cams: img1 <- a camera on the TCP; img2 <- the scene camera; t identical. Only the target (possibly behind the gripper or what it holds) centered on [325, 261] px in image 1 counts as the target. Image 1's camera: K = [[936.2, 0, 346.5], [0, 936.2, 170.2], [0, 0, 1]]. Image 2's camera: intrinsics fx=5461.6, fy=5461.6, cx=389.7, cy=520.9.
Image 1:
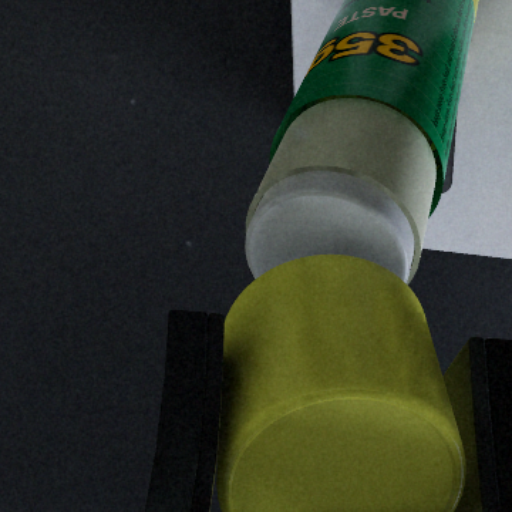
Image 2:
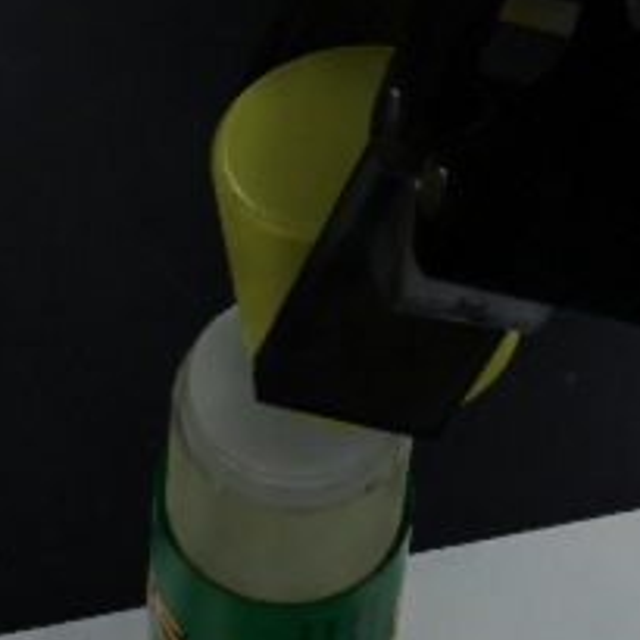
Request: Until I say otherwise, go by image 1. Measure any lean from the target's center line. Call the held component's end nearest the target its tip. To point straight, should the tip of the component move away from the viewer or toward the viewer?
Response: toward

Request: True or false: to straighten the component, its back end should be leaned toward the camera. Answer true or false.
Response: false

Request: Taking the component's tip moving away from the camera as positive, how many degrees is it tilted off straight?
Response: 11°

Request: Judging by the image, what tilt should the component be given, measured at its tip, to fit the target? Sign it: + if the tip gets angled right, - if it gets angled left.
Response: 14°

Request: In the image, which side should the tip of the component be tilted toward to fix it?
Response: Right

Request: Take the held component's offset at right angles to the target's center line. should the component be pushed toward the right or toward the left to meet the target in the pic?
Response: toward the left

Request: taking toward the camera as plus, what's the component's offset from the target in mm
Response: -9.2 mm

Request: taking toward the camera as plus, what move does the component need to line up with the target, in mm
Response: +9.2 mm
